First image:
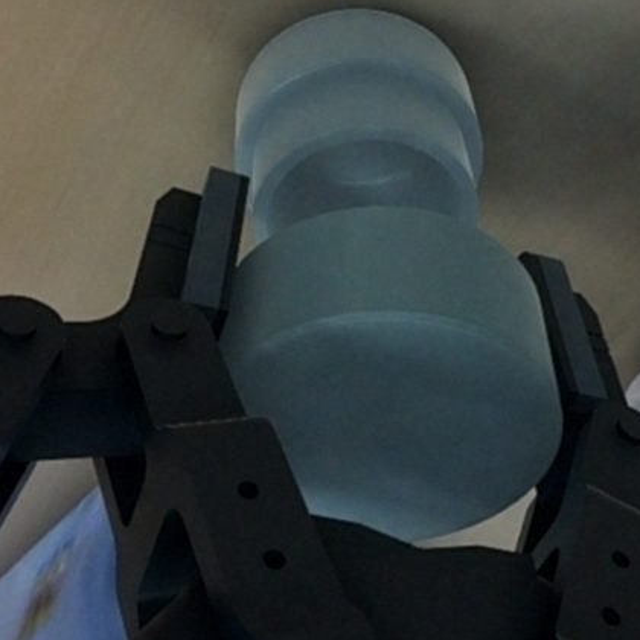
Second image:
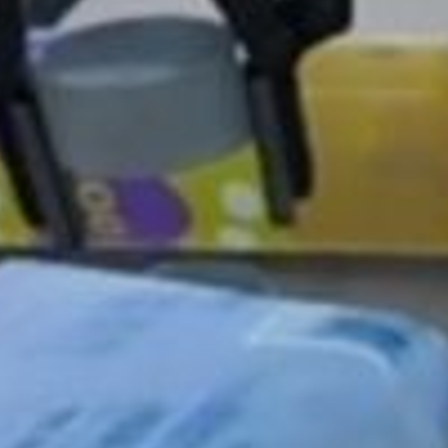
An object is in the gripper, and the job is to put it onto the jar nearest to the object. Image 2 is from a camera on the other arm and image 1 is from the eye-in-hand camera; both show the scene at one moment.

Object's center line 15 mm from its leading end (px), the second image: (141, 80)
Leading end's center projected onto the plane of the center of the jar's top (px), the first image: (364, 200)
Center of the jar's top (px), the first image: (366, 222)
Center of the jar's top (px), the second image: (193, 287)
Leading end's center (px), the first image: (379, 332)
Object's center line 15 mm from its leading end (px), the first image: (381, 402)
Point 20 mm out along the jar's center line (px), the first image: (374, 291)

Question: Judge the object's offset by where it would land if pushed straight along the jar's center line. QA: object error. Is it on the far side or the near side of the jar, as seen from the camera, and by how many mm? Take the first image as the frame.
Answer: Near side, 5.3 mm

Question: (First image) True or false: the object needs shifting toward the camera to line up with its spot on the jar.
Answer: False
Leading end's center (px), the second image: (157, 142)
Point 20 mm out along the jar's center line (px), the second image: (178, 210)
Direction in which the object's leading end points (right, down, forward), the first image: [-0.04, -0.66, 0.75]

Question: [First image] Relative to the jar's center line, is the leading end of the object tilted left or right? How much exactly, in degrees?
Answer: Right, 3.3 degrees

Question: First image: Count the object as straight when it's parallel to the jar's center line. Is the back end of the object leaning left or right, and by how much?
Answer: Left, 3.3°
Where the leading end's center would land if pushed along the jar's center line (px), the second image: (186, 281)

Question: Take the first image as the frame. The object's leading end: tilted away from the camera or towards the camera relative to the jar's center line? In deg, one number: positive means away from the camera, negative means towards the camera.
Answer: -0.3
